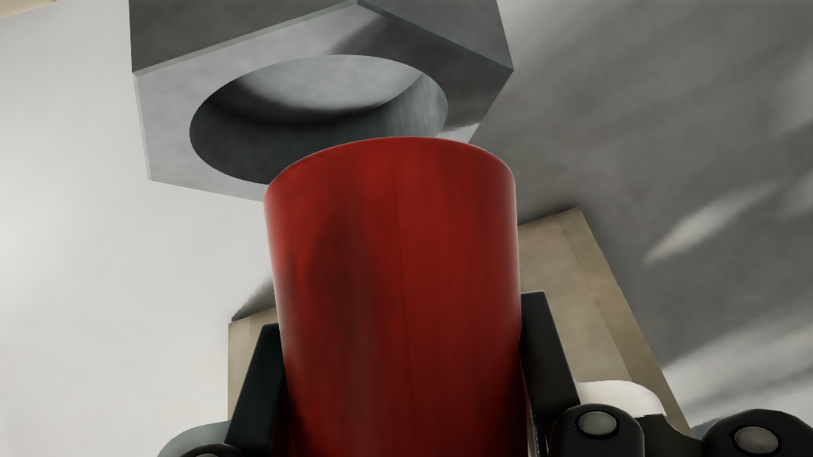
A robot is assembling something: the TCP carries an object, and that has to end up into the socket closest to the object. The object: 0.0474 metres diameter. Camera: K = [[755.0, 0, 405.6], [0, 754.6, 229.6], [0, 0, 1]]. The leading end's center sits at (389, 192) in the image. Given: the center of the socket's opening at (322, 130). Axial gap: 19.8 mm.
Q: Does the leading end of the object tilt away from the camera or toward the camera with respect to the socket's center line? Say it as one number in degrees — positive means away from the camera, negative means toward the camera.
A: 0

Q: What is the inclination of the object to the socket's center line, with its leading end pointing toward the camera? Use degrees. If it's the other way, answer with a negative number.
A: 0

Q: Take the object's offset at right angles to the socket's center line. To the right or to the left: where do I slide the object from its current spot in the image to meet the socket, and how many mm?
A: To the left, 11 mm

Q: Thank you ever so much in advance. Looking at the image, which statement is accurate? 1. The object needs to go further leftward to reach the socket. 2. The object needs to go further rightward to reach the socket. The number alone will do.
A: 1

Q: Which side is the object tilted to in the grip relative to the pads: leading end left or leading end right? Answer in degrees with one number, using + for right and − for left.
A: 1

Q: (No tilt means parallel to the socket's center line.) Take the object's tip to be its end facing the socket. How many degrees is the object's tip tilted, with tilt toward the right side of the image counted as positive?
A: 4°

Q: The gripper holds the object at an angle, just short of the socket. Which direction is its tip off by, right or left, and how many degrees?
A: Right, 4 degrees

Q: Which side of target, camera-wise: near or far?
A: Near.

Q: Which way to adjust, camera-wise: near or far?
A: Far.
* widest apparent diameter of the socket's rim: 259 px
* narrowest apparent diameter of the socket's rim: 128 px
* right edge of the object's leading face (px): (512, 181)
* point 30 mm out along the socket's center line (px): (341, 264)
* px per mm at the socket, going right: 4.8
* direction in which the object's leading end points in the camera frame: [-0.09, -0.93, 0.36]
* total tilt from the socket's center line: 4°
